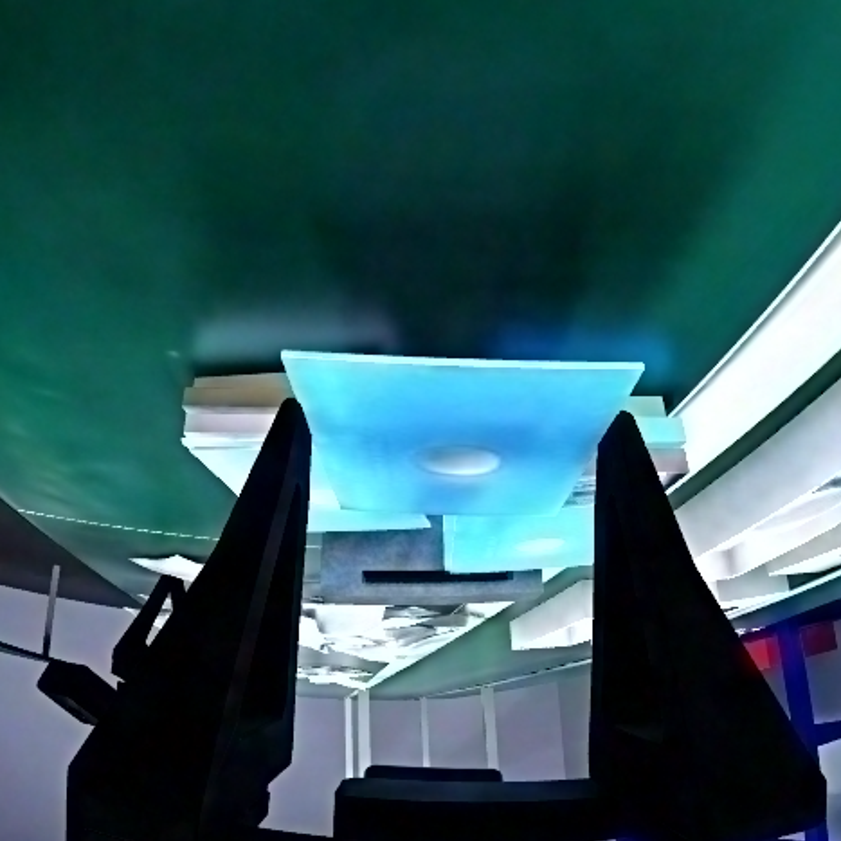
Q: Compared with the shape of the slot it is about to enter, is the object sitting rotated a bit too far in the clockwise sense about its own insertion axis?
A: Yes
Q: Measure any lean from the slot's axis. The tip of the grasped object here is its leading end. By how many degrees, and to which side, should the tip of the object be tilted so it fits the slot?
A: 2.0° to the left
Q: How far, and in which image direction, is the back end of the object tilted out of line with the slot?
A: 2.0° to the left
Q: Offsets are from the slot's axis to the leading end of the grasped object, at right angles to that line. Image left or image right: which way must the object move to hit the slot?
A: Image right
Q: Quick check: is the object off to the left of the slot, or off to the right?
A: It's off to the left.
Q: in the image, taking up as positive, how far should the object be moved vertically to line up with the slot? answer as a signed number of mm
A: +2.9 mm
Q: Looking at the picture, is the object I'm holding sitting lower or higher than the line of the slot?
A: lower
